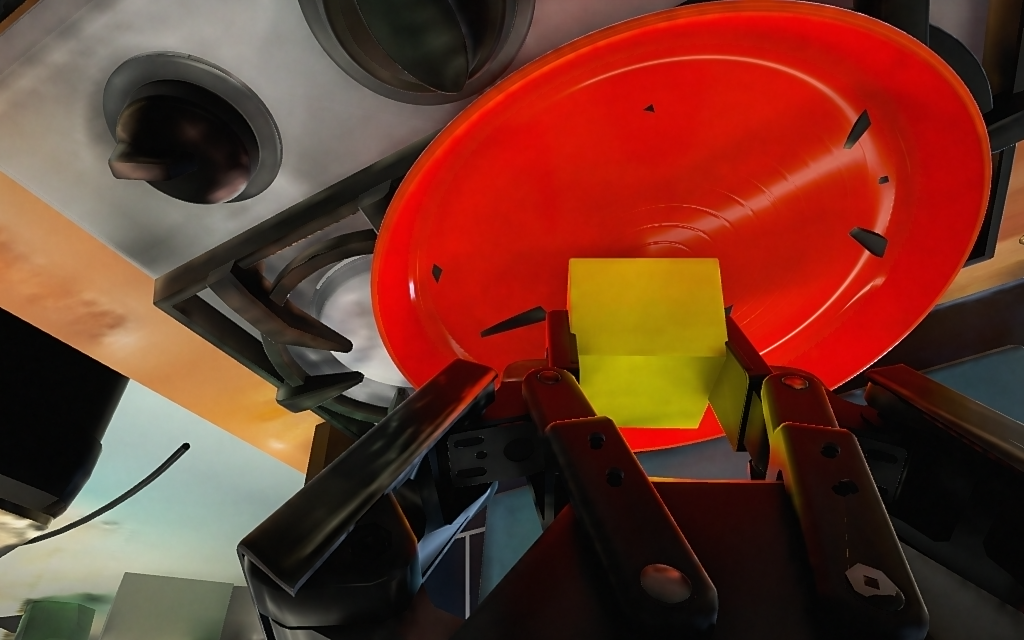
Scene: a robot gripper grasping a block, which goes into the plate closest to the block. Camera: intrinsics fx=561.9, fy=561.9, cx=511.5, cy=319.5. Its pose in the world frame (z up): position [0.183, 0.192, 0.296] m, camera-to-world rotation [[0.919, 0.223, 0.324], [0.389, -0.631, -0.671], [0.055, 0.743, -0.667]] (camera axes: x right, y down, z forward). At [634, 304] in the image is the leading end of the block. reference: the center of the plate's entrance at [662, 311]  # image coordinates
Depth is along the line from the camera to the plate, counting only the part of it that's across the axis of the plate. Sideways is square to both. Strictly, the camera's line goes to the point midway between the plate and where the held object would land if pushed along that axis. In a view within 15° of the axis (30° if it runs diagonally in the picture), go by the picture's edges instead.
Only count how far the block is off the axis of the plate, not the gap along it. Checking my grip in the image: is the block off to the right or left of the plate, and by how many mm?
Left, 8 mm
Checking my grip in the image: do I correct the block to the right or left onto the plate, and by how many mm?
Right, 8 mm
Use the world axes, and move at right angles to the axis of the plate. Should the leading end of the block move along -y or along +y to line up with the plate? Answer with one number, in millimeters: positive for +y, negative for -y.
-5
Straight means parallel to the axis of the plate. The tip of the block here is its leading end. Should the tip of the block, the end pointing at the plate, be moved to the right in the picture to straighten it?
No
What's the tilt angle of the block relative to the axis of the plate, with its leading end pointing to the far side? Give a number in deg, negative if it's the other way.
-1
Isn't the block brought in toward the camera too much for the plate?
Yes
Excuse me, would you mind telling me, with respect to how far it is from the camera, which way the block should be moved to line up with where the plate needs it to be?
Farther from the camera
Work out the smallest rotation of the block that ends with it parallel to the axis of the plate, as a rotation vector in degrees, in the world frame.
[-5, 4, 0]
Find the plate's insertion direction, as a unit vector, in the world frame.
[0.00, 0.00, -1.00]
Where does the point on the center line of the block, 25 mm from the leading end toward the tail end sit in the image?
[643, 374]
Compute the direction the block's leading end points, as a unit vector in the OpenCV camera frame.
[0.04, -0.78, 0.62]
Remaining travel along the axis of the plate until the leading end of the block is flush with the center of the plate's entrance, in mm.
6 mm
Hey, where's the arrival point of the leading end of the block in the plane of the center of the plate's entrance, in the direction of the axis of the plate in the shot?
[630, 289]
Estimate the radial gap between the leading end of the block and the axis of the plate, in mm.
16 mm
